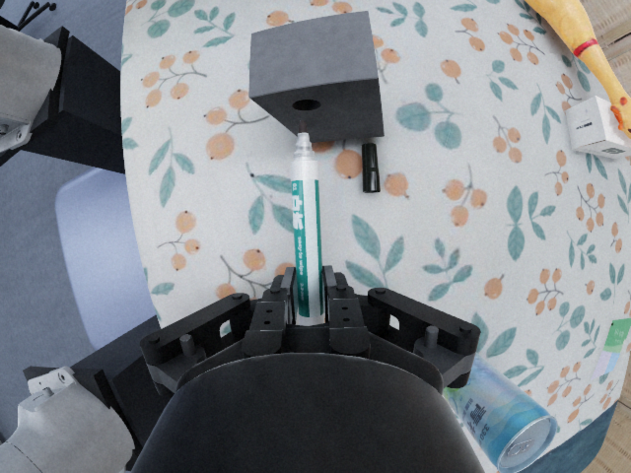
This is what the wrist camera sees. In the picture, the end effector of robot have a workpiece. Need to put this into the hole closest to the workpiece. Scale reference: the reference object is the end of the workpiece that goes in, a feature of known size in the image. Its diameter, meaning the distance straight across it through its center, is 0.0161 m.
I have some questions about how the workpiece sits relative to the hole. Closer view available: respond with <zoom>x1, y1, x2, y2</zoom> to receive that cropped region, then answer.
<zoom>210, 90, 380, 260</zoom>
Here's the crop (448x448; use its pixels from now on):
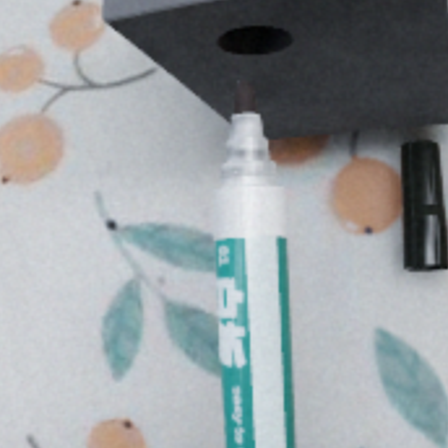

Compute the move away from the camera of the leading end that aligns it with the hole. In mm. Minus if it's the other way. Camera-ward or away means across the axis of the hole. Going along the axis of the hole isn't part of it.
3

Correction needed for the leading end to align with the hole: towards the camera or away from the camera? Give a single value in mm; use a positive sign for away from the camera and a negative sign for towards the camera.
3

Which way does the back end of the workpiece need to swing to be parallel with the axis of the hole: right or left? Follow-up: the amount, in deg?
0°

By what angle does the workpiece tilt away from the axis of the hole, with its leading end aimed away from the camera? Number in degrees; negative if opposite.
-5

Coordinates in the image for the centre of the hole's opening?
(255, 41)

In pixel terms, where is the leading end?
(244, 80)

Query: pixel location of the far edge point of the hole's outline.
(255, 55)

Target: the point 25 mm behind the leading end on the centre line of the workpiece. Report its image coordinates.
(248, 186)

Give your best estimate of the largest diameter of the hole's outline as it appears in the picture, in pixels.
76

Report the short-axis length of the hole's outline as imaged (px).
29

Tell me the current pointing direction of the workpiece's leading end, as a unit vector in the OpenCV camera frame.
[-0.04, -0.99, -0.13]

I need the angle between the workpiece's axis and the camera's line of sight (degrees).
74

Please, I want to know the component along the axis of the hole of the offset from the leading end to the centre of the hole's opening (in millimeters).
11

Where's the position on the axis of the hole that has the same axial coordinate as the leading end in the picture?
(257, 84)

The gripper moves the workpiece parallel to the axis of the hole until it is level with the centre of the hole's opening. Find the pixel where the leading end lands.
(242, 37)

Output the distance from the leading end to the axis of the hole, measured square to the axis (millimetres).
4
